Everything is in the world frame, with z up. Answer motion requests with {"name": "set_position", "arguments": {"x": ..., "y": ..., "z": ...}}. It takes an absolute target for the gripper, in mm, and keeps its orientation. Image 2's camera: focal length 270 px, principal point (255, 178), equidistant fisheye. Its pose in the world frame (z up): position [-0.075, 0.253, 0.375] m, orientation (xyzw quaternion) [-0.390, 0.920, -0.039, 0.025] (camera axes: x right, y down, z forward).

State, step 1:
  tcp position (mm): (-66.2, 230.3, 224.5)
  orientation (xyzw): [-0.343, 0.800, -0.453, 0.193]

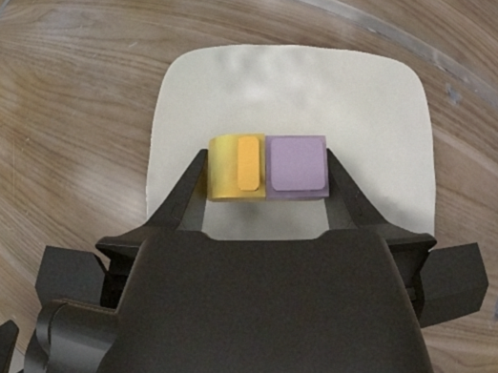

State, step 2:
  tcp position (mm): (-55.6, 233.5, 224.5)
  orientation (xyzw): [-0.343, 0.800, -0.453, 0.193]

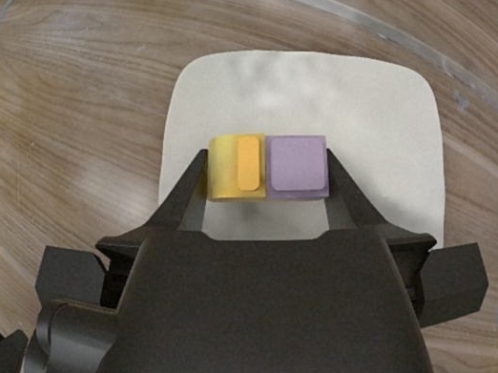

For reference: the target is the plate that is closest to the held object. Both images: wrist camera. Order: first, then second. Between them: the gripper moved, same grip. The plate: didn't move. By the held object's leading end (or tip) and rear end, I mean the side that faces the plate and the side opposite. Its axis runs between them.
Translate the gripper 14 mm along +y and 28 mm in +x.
{"name": "set_position", "arguments": {"x": -27.6, "y": 247.5, "z": 224.5}}
